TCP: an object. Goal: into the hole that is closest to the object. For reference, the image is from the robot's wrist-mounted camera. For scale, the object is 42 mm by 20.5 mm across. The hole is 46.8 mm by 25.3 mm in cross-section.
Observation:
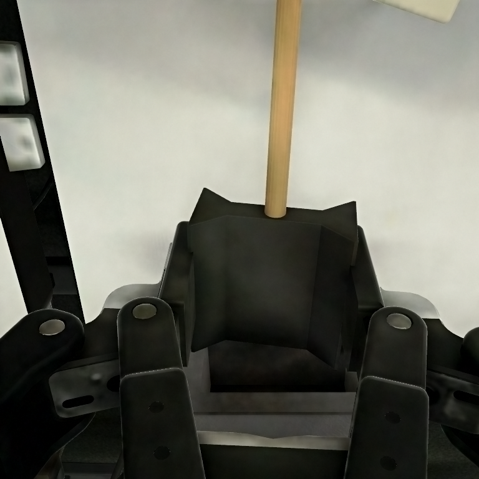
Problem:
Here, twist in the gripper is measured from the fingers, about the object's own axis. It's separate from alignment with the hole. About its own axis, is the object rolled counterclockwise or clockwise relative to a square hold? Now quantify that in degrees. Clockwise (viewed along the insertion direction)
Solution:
6 deg clockwise
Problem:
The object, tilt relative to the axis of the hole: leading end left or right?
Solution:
Left
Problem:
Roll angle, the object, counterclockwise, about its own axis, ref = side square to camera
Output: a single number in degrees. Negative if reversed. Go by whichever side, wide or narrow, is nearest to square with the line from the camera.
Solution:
-3
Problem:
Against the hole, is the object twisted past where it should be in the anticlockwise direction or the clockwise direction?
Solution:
clockwise
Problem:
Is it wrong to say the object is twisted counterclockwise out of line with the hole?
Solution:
Yes
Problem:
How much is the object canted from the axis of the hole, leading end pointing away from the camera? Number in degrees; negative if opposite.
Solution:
1
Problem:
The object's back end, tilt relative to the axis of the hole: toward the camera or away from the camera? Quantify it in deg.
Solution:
1 deg toward
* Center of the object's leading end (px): (266,337)
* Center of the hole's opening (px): (278,361)
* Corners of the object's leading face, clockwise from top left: (205,308), (337,323), (337,371), (191,353)
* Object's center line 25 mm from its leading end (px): (271,270)
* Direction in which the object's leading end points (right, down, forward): [-0.02, 0.84, 0.55]
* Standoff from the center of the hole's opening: 9.5 mm
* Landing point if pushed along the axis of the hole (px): (267,361)
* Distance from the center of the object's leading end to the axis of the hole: 3.6 mm
